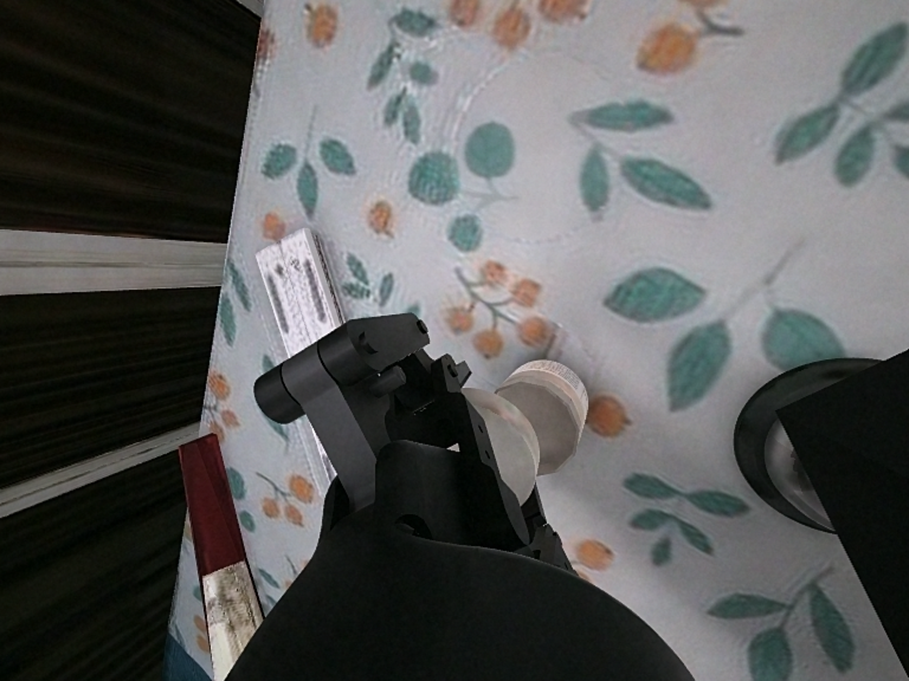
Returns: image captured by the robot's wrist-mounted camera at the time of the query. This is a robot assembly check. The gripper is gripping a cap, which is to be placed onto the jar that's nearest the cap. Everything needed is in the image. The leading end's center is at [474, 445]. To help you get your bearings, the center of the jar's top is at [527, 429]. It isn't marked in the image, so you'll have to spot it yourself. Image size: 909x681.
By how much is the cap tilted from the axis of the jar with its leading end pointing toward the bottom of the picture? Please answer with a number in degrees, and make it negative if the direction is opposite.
-8
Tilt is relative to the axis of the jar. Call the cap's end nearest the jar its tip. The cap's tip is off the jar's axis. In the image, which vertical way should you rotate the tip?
Down
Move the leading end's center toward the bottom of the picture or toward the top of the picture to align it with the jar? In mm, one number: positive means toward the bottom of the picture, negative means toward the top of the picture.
+2.9
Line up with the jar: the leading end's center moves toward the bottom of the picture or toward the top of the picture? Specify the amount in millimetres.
down, 2.9 mm
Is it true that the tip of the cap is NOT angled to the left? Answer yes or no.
no
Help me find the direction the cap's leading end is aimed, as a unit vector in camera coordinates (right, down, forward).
[0.30, -0.32, 0.90]
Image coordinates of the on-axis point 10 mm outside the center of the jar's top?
[522, 438]
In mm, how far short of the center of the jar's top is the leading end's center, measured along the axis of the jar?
31.5 mm
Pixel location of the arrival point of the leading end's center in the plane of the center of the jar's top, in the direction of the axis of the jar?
[496, 419]
